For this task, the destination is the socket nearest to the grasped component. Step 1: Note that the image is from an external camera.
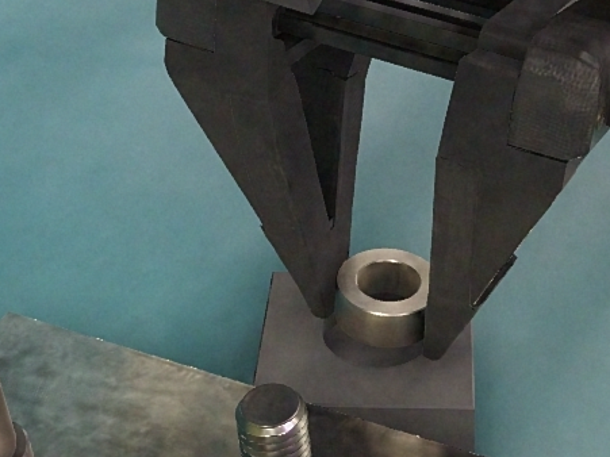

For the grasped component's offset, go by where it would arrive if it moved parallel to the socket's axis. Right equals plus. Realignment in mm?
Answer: -2 mm
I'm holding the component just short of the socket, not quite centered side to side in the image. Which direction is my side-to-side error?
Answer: Rightward.
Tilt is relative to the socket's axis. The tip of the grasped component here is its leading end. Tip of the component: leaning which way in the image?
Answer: Left
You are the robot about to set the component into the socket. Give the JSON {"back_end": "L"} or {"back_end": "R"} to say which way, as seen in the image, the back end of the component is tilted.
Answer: {"back_end": "R"}
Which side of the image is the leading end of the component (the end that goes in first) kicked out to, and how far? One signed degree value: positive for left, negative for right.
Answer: 5°
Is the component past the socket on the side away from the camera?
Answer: No
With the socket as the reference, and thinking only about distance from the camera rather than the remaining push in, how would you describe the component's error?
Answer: Closer to the camera than the target
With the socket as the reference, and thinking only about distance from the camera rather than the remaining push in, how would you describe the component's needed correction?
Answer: Further from the camera
